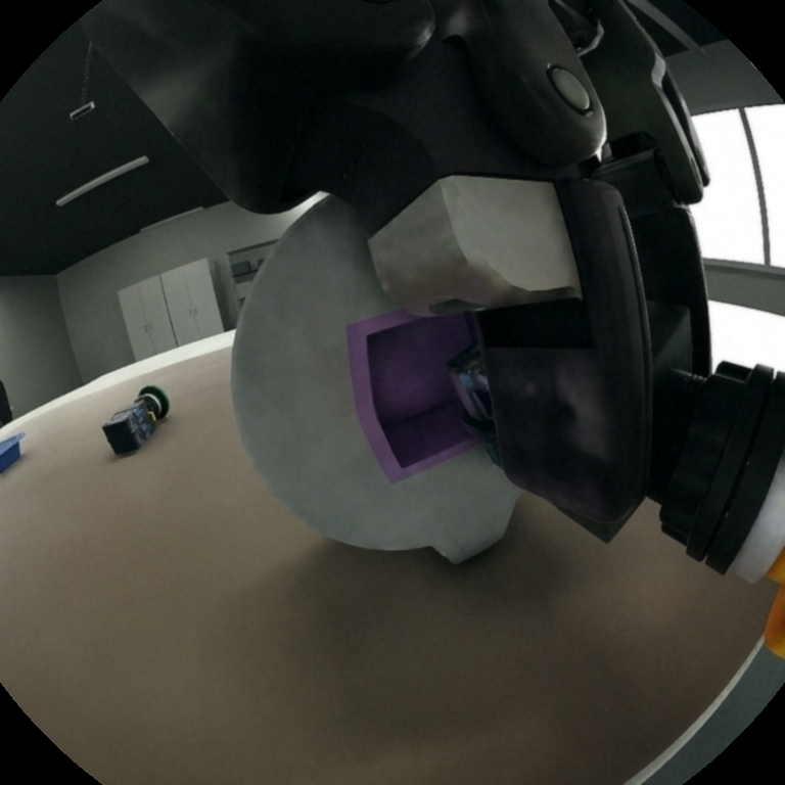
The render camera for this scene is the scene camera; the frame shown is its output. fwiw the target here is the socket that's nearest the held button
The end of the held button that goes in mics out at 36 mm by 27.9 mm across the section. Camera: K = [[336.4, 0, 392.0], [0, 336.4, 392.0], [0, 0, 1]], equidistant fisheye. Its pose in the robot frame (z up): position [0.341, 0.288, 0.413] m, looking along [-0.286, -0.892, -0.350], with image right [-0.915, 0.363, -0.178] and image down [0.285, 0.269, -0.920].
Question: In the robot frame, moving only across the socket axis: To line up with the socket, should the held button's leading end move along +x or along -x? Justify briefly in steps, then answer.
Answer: Move toward the bottom of the picture ≈ 5.7 mm, along [0.54, 0.00, -0.84]
Move to the far side ≈ -14.4 mm, along [-0.84, 0.00, -0.54]
x: 5.7 × 0.54 + -14.4 × -0.84 = 15.2 mm
Answer: +x
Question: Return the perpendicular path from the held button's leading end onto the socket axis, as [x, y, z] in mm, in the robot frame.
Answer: [15.2, 0.0, 3.0]
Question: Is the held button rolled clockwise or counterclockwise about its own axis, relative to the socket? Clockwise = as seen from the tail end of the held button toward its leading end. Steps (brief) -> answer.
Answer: Across its leading end, its midline runs from (460, 420) to (557, 338)
Matched to the socket, that would run from (454, 401) to (560, 356)
So it's rolled about 17° counterclockwise
Answer: counterclockwise
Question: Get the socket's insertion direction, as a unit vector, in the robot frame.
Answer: [0.00, -1.00, 0.00]
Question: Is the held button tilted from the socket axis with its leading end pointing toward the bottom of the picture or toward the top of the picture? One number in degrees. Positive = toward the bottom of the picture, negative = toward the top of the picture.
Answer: 0
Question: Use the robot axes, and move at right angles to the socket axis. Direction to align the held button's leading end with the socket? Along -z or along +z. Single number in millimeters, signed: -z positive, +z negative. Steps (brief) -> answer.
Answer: Move toward the bottom of the picture ≈ 5.7 mm, along [0.54, 0.00, -0.84]
Move to the far side ≈ -14.4 mm, along [-0.84, 0.00, -0.54]
z: 5.7 × -0.84 + -14.4 × -0.54 = 3.0 mm
Answer: -3.0
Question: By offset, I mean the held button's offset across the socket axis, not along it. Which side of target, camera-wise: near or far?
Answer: Far.
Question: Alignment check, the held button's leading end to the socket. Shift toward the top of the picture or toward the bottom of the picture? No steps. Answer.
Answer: down
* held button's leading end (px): (513, 376)
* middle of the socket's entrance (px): (457, 380)
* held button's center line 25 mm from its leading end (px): (597, 407)
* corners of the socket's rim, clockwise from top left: (355, 338), (514, 292), (526, 410), (392, 473)
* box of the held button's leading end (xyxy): [434, 290, 569, 461]
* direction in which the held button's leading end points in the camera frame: [-0.37, -0.26, 0.89]
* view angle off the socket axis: 35°
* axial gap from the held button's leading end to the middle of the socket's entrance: 1.3 mm
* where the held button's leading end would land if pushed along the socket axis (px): (510, 375)
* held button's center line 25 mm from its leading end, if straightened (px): (597, 407)
